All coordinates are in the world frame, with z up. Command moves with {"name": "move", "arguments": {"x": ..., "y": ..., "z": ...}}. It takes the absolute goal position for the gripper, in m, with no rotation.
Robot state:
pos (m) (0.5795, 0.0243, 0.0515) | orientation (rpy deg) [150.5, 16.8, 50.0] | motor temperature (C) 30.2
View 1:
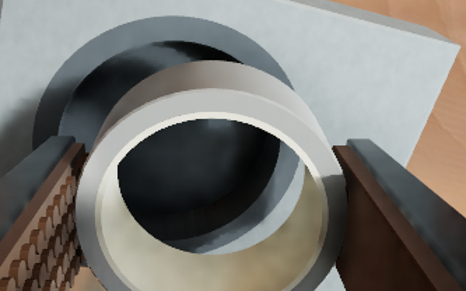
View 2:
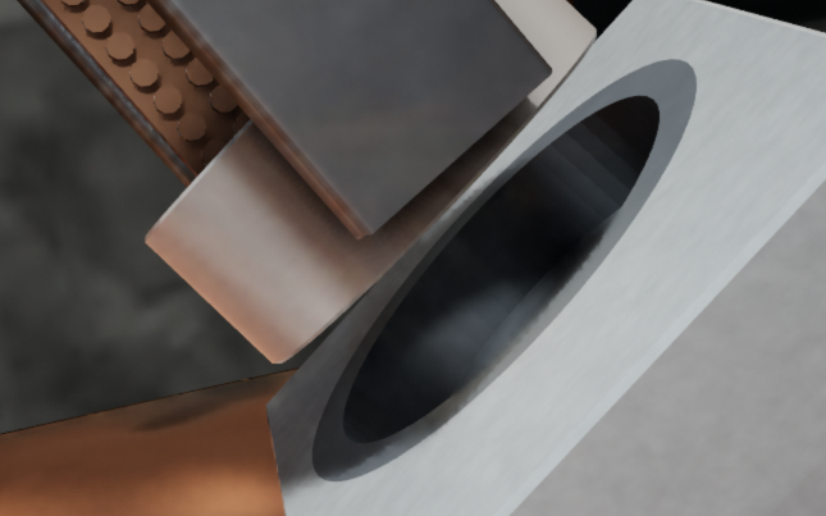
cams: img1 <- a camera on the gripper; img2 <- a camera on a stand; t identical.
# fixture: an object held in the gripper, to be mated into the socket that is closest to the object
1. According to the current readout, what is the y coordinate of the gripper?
0.0243
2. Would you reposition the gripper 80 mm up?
{"name": "move", "arguments": {"x": 0.5795, "y": 0.0243, "z": 0.1315}}
